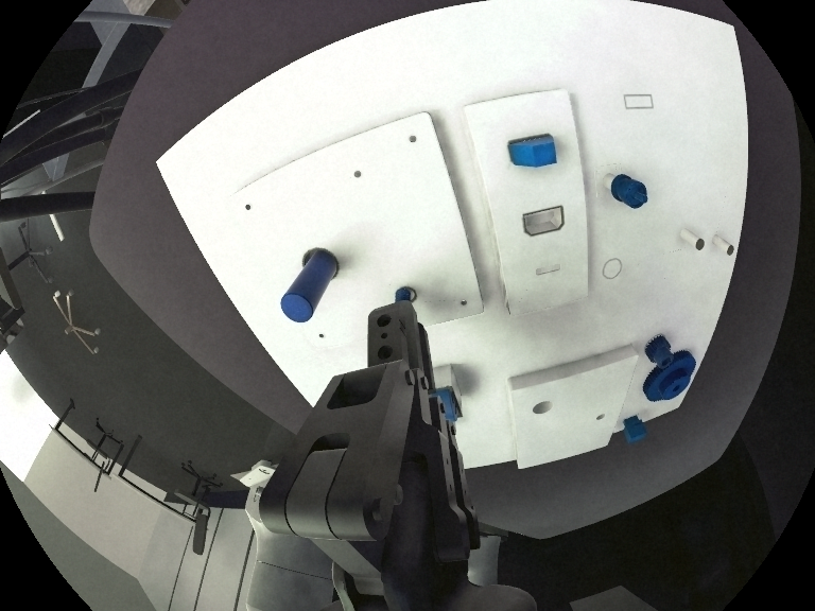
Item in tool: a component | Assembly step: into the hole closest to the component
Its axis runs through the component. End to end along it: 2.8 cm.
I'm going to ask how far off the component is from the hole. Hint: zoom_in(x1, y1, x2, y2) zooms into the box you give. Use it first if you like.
zoom_in(340, 210, 450, 320)
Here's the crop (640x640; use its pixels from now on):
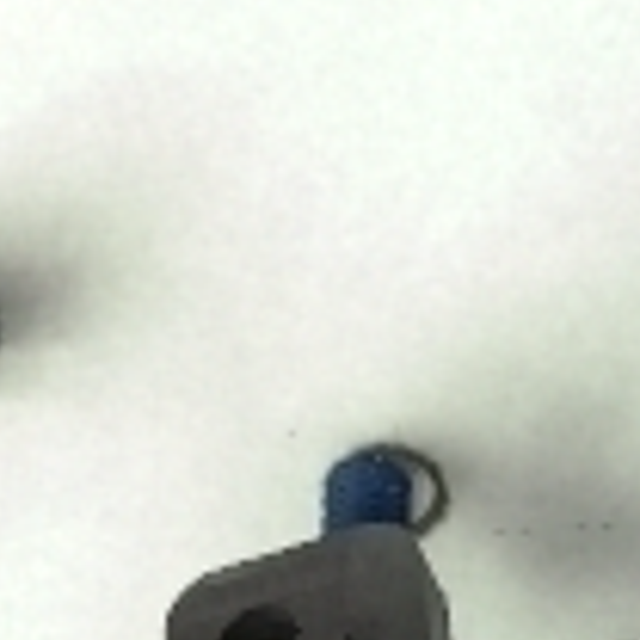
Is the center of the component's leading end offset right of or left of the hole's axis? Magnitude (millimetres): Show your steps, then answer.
Leading end at (369, 480), hole at (385, 497)
Gap along the axis ≈ 2.3 mm
Pushed straight in, it lands at (371, 467)
Its miss has a component of 17.3 px left
Scale that way ≈ 10.7 px/mm
Offset = 17.3 / 10.7 = 1.6 mm
Answer: left, 1.6 mm
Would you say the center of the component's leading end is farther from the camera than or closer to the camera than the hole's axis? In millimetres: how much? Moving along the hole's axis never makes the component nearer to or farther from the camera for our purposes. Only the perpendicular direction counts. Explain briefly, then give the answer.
Leading end at (369, 480), hole at (385, 497)
Gap along the axis ≈ 2.3 mm
Pushed straight in, it lands at (371, 467)
Its miss has a component of 28.7 px closer to the camera
Scale that way ≈ 8.96 px/mm
Offset = 28.7 / 8.96 = 3.2 mm
Answer: closer, 3.2 mm
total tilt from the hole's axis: 15 degrees
